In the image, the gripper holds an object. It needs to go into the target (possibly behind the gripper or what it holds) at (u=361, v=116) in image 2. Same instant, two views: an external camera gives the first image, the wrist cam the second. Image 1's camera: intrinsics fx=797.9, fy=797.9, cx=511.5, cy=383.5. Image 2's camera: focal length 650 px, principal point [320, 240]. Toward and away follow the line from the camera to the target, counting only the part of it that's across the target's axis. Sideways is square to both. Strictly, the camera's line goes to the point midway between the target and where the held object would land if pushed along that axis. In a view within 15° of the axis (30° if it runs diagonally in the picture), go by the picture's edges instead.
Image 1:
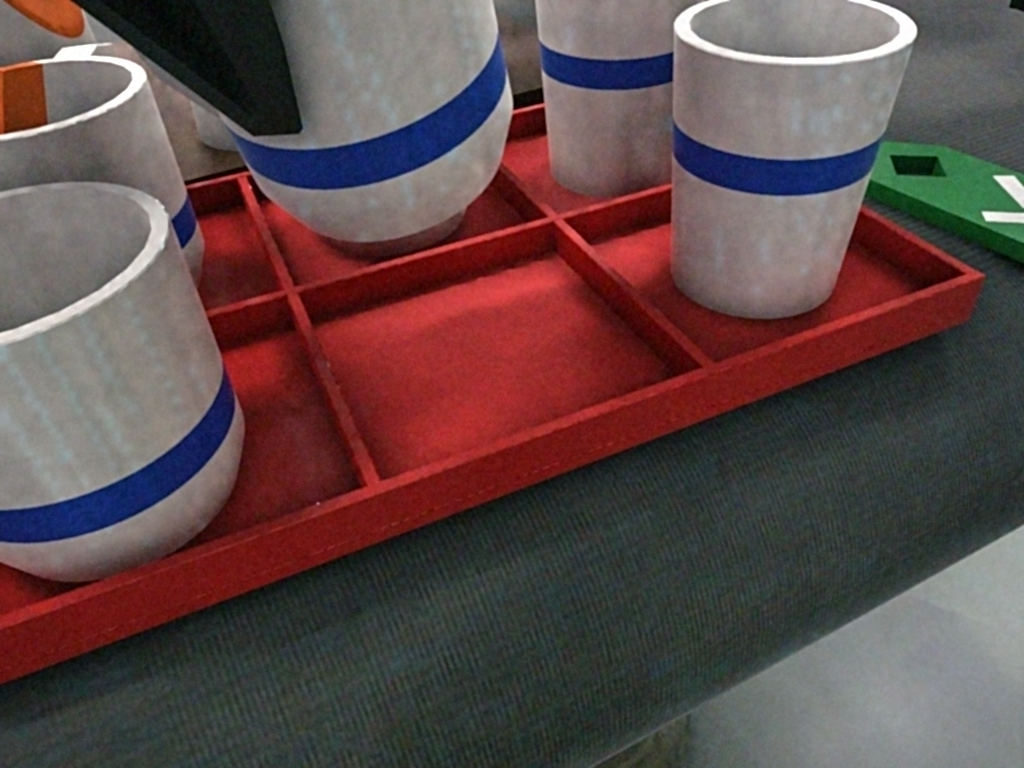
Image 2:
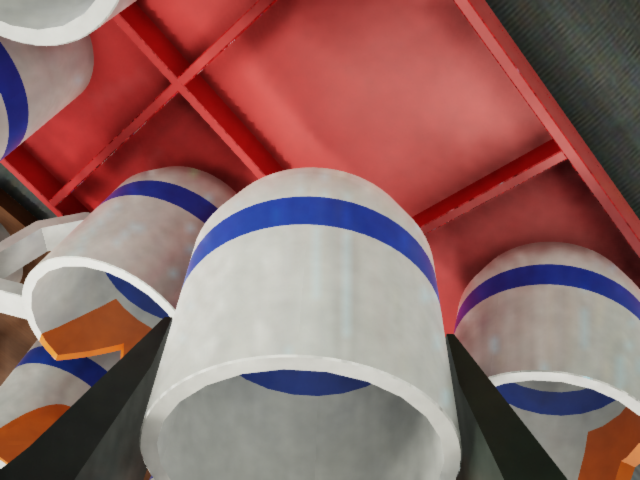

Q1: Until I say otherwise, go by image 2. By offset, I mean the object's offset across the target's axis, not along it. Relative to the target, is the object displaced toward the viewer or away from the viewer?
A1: Away from the viewer
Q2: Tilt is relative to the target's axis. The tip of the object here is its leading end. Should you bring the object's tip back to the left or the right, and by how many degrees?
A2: The right, 14.2°
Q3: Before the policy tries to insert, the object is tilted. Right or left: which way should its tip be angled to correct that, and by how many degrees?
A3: Right, 14.2 degrees
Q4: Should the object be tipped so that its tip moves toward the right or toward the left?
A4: Its tip should move toward the right.
